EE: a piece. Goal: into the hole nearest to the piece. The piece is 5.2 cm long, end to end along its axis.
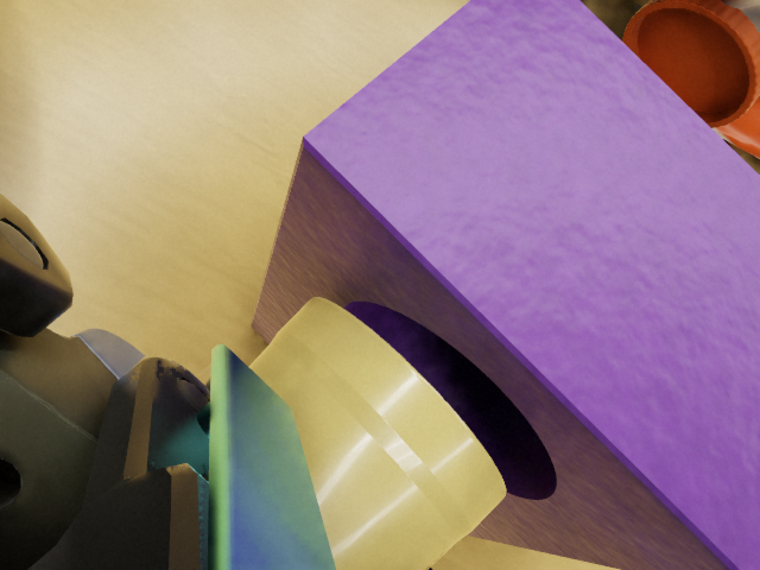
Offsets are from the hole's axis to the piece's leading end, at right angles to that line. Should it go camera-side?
No.
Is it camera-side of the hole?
Yes.
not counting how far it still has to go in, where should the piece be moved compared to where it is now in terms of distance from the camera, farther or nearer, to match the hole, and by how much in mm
farther, 6.3 mm
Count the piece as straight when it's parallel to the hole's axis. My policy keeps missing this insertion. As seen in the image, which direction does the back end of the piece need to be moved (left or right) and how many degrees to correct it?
Right, 3 degrees
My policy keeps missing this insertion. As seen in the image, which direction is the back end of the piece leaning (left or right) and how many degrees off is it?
Left, 3 degrees
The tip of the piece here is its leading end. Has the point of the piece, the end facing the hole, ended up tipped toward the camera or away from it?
Toward the camera
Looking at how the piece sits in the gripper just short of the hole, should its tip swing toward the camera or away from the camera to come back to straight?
Its tip should swing 6° away from the camera.
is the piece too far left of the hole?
yes
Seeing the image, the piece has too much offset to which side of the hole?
The left
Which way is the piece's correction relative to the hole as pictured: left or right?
Right
